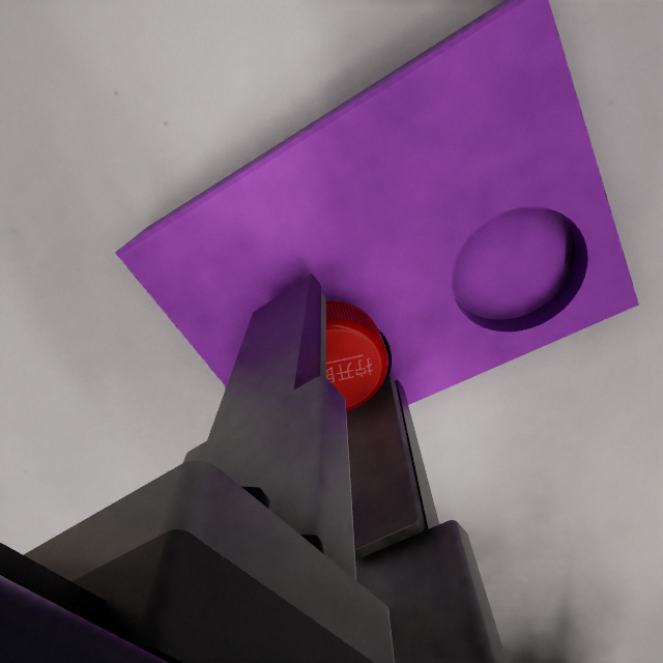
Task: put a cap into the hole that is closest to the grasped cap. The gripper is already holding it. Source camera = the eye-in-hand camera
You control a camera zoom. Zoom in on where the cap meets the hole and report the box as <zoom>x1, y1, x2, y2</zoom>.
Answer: <zoom>210, 210, 440, 440</zoom>
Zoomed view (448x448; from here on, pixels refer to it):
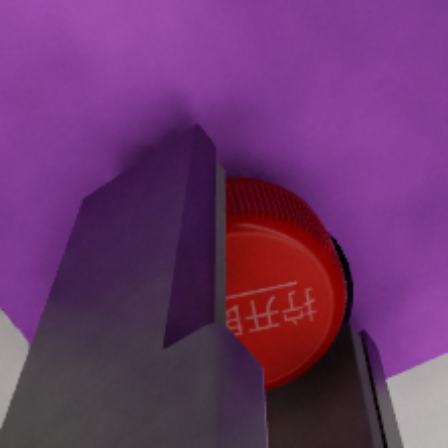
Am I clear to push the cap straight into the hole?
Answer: No. Tilt the cap's tail end 8° left, pivoting on its leading end. Move the cap 6.4 mm farther from the camera. Then guide it straight in.
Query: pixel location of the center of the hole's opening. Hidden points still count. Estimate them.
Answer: x=236, y=298
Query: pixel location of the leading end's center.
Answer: x=231, y=268
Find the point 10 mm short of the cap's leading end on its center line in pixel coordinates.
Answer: x=240, y=304
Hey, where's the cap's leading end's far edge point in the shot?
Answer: x=229, y=352
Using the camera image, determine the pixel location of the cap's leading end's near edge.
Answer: x=234, y=175
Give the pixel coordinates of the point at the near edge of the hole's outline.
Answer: x=239, y=193
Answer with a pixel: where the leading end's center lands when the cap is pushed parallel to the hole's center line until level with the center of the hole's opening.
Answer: x=232, y=261
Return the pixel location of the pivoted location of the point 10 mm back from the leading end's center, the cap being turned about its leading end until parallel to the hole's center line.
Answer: x=230, y=305
